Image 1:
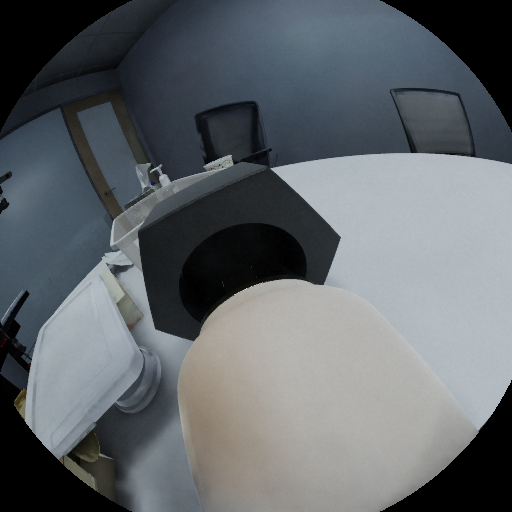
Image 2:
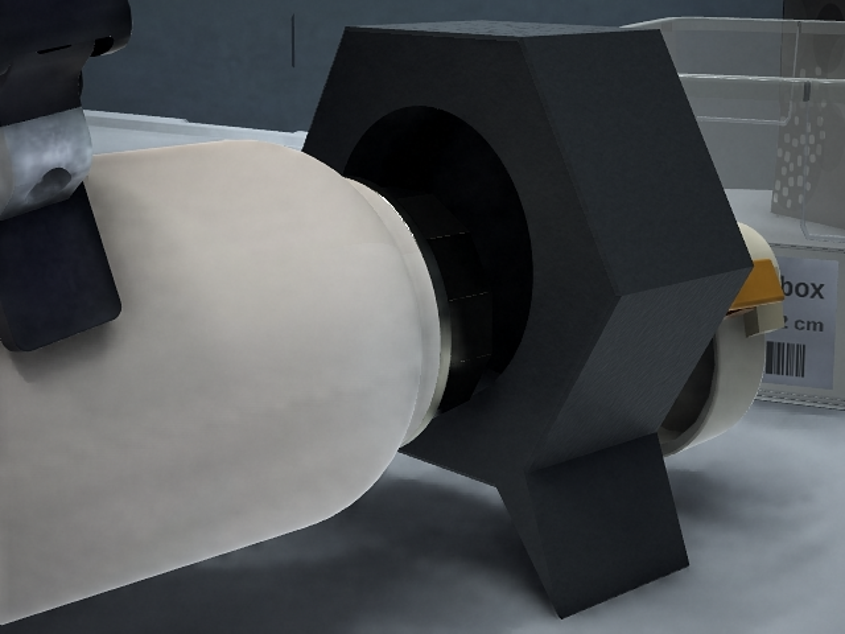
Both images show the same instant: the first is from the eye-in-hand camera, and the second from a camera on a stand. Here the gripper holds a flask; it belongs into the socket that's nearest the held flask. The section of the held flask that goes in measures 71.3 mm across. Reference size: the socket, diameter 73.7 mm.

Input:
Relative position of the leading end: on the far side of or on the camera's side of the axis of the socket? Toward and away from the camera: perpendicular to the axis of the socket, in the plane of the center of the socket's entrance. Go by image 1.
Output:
Far side
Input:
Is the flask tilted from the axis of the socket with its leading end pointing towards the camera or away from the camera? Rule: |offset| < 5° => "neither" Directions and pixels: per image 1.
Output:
neither
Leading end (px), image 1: (255, 305)
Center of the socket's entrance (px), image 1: (247, 287)
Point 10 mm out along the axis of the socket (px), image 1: (252, 298)
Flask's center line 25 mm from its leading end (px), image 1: (270, 339)
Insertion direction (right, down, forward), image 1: [-0.30, -0.48, 0.83]
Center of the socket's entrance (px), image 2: (426, 254)
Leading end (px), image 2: (411, 302)
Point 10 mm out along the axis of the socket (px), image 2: (396, 260)
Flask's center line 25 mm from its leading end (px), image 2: (333, 319)
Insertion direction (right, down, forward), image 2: [0.74, -0.16, 0.65]
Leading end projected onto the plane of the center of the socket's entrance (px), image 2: (423, 300)
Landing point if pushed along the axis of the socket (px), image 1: (253, 301)
